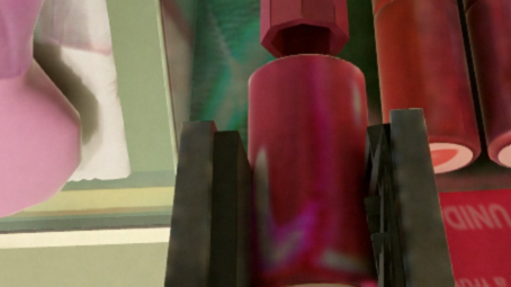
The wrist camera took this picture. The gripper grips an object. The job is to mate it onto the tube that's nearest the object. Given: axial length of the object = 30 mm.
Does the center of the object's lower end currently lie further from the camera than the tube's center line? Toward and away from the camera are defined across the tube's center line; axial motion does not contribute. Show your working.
Leading end at (306, 81), tube at (304, 41)
Gap along the axis ≈ 4.6 mm
Pushed straight on, it lands at (305, 53)
Its miss has a component of 11.7 px further from the camera
Scale that way ≈ 3.4 px/mm
Offset = 11.7 / 3.4 = 3.4 mm
So: Yes

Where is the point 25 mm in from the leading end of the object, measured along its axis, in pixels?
(313, 255)

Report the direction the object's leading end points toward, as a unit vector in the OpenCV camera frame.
[-0.03, -0.81, 0.58]

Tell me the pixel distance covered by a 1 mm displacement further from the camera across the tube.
3.5

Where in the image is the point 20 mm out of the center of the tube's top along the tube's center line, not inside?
(308, 173)

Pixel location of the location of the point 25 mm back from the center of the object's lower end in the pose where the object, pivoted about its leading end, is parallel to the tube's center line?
(312, 255)
